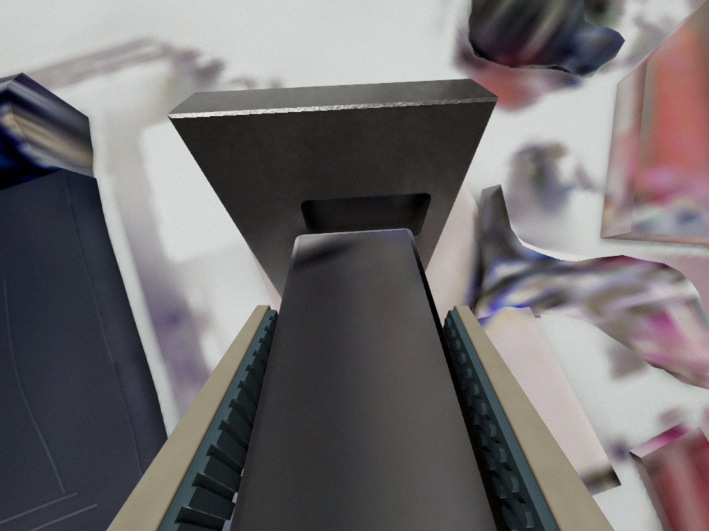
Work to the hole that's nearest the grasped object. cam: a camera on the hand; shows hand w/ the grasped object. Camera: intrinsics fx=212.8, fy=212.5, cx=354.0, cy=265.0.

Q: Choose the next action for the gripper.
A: Tilt the grasped object's rear end 4.0 deg to the far side, pivoting on its leading end. Move the grasped object 7.0 mm right and 14.3 mm to the near side. Then slide it straight in.
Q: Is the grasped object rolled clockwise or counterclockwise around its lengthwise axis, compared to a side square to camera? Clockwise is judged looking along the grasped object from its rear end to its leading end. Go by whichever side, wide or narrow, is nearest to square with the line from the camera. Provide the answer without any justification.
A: counterclockwise
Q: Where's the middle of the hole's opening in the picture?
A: (365, 220)
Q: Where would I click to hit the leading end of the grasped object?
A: (354, 247)
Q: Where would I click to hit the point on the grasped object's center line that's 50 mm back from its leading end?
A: (358, 347)
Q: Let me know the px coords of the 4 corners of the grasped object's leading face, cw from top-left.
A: (296, 233), (409, 226), (403, 260), (307, 266)
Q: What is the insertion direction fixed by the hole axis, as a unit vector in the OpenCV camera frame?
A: [-0.07, -0.79, 0.60]
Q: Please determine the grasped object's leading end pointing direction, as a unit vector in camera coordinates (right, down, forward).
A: [-0.03, -0.75, 0.66]
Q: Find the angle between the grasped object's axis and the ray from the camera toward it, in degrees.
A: 44.2 deg
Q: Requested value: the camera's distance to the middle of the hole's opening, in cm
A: 10.0 cm
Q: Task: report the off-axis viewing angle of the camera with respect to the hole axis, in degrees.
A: 41.3 deg
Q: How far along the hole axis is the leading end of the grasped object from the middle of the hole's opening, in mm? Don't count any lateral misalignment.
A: 3.0 mm
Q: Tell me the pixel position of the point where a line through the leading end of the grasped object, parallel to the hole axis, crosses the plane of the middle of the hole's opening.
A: (354, 243)
